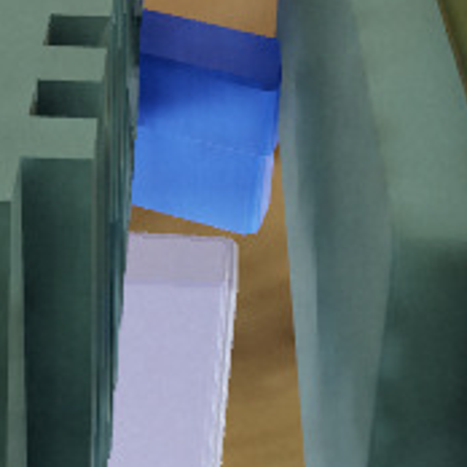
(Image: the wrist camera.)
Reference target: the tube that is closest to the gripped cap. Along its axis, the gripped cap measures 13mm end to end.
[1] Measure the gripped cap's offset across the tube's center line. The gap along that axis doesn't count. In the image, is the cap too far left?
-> No
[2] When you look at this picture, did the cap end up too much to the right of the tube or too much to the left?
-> right
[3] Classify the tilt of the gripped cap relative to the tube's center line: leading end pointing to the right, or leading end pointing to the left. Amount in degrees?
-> Right, 1 degree
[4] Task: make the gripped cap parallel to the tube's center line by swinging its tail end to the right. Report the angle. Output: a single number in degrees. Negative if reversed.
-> +1
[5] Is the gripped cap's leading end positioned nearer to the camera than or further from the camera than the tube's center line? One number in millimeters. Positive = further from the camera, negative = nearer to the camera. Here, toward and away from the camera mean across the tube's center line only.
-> -0.5
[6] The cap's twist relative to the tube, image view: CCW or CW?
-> CW
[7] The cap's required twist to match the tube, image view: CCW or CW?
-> CCW
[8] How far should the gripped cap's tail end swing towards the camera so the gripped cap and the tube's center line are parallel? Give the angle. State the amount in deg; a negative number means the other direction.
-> +1
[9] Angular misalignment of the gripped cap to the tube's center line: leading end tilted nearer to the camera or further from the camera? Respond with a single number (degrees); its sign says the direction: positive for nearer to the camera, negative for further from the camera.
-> +1
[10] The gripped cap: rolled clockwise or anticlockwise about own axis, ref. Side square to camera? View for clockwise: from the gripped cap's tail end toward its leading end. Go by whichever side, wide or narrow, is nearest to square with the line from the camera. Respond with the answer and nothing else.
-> Clockwise
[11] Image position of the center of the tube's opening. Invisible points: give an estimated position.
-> (156, 259)
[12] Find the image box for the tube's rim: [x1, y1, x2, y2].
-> [82, 234, 228, 284]
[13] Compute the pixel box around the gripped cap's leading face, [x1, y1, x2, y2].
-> [114, 167, 271, 240]
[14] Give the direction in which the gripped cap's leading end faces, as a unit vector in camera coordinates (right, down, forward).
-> [-0.03, 0.84, 0.54]
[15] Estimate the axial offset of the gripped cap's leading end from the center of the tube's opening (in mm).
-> 5.7 mm
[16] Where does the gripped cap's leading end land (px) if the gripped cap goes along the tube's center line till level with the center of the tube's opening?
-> (189, 266)
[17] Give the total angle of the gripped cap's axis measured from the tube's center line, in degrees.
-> 1 degree
